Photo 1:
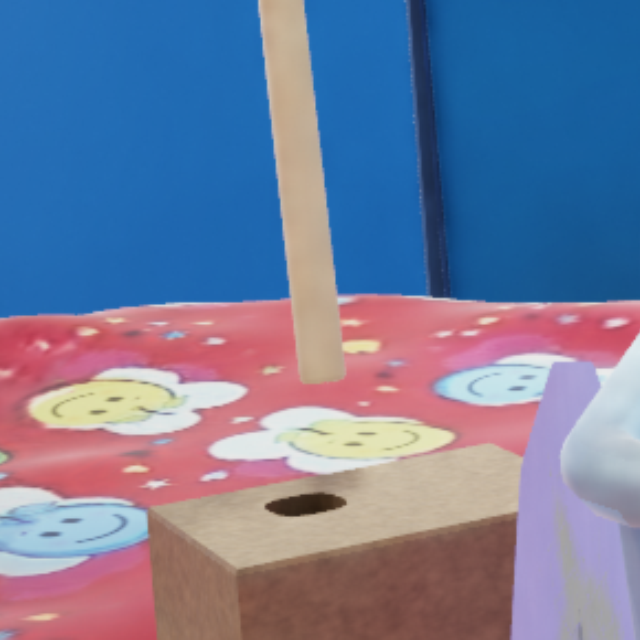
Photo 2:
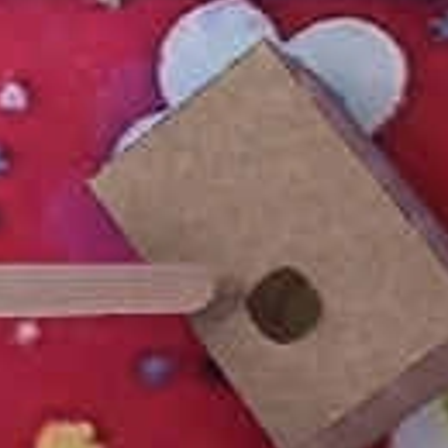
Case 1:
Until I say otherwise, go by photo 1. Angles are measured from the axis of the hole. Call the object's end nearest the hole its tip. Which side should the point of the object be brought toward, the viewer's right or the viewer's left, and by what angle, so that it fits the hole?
The viewer's left, 2°

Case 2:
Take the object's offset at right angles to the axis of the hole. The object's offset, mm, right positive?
3 mm

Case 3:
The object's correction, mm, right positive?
-3 mm

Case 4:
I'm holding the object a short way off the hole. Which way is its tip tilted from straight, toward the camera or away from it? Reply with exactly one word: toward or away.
toward

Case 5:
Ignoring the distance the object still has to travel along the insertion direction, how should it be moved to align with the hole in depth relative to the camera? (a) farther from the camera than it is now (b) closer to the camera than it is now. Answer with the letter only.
b

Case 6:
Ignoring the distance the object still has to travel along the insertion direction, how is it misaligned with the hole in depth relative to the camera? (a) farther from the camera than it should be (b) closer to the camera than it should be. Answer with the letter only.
a

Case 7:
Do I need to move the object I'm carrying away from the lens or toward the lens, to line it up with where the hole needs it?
I need to move it toward the lens.
